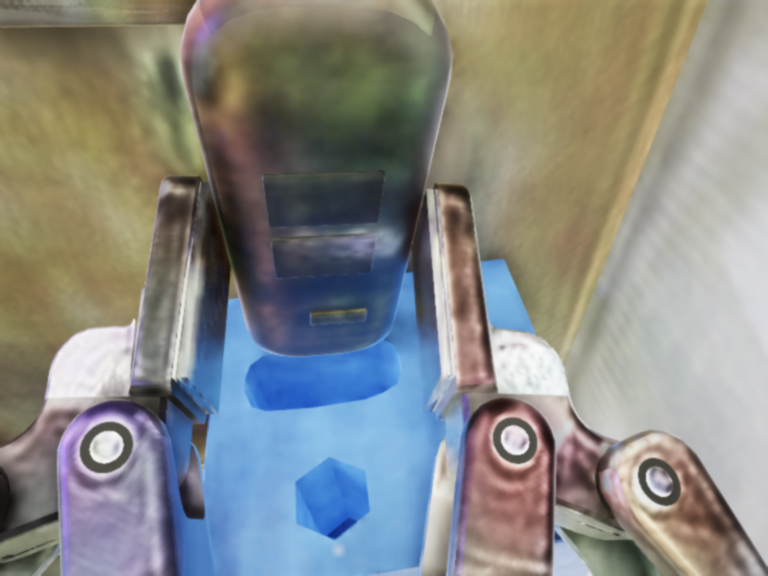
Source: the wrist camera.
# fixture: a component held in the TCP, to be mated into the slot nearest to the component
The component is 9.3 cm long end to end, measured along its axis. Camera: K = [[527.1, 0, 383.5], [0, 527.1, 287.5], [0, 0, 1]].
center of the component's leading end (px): (322, 340)
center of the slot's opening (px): (323, 375)
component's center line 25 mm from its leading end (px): (321, 289)
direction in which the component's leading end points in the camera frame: [-0.09, 0.54, 0.84]
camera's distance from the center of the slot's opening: 13.8 cm
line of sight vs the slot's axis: 35°
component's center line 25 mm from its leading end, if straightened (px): (305, 274)
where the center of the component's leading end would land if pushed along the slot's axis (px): (323, 347)
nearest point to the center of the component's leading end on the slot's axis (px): (321, 368)
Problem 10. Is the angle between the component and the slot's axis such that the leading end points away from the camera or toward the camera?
away
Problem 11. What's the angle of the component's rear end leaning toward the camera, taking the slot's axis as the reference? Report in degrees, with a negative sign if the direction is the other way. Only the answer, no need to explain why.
12
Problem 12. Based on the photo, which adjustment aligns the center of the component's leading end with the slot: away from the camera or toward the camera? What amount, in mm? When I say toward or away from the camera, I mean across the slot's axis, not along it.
toward, 8.5 mm
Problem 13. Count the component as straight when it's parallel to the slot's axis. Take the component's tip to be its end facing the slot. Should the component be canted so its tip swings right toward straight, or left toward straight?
Right
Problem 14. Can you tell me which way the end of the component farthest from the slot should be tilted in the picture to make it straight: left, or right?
Left
